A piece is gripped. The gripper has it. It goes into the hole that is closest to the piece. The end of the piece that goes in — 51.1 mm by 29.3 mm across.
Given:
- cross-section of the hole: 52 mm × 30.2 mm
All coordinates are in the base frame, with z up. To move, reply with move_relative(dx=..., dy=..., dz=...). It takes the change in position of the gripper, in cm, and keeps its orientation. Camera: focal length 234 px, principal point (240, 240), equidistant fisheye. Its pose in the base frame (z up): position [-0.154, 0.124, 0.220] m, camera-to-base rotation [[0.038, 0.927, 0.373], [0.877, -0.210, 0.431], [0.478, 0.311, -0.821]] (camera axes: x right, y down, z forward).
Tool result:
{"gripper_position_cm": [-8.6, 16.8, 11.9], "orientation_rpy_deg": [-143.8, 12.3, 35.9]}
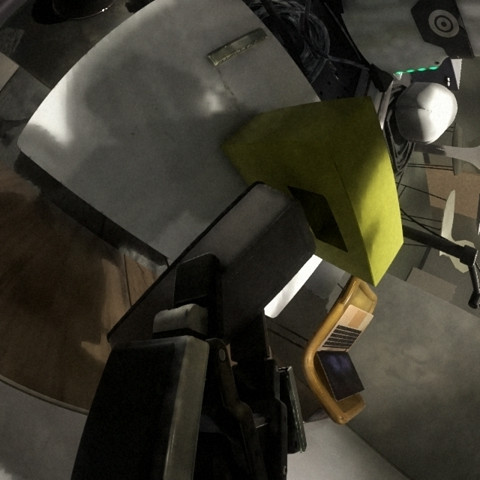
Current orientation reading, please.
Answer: [-143.8, 12.3, 35.9]
